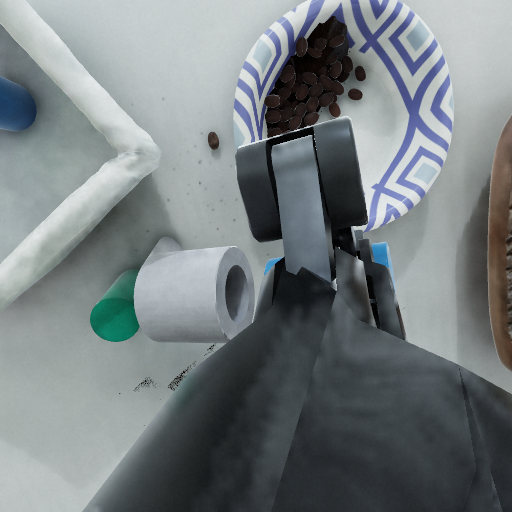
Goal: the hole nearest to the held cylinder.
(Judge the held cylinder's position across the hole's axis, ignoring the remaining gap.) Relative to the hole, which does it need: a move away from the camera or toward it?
toward

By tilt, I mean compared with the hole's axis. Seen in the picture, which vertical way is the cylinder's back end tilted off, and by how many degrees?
Up, 3°

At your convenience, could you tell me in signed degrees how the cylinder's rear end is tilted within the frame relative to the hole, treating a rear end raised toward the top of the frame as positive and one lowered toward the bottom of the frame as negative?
+3°

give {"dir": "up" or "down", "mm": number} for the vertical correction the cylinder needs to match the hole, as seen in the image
{"dir": "down", "mm": 4}

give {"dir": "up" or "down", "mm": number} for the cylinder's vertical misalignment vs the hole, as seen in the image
{"dir": "up", "mm": 4}

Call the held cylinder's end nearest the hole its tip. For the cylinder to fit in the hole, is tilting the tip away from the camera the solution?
No
